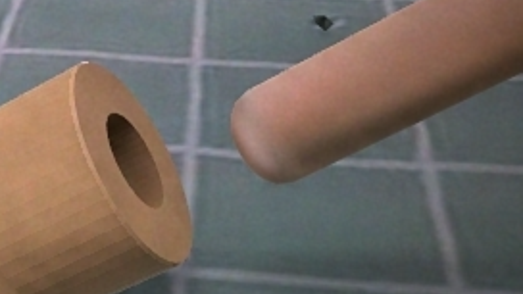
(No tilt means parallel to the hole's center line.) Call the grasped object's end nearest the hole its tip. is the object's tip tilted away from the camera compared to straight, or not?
yes
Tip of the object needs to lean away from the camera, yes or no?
No
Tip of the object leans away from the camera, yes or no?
Yes
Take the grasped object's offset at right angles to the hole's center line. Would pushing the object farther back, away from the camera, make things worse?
Yes
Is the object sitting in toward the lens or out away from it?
out
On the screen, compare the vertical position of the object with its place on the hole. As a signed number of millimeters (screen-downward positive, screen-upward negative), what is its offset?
+5.8 mm
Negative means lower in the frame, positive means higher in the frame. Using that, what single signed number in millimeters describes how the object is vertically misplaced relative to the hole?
-5.8 mm
